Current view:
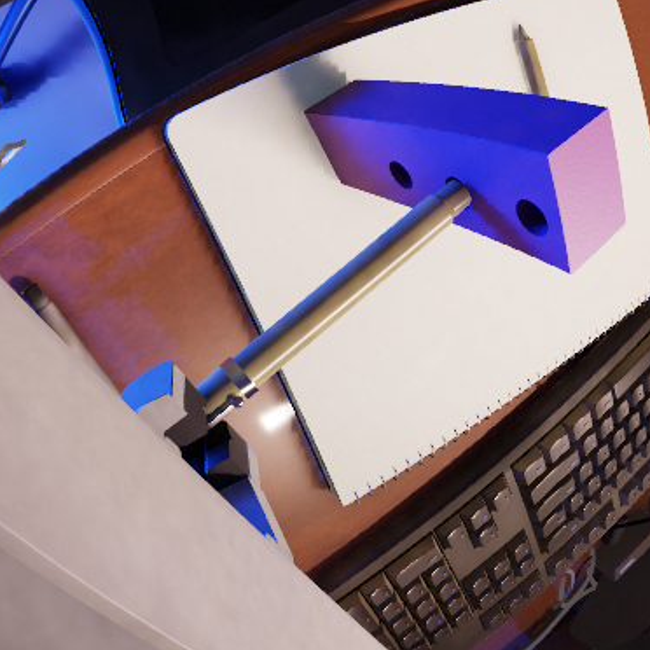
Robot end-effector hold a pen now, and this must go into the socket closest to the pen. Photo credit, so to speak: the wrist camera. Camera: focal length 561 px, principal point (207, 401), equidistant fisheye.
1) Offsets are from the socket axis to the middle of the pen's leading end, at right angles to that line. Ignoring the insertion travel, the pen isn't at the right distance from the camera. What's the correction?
Move it farther from the camera.
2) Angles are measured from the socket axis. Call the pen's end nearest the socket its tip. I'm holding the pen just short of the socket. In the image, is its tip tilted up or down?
Up
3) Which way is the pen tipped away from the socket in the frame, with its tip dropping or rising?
rising
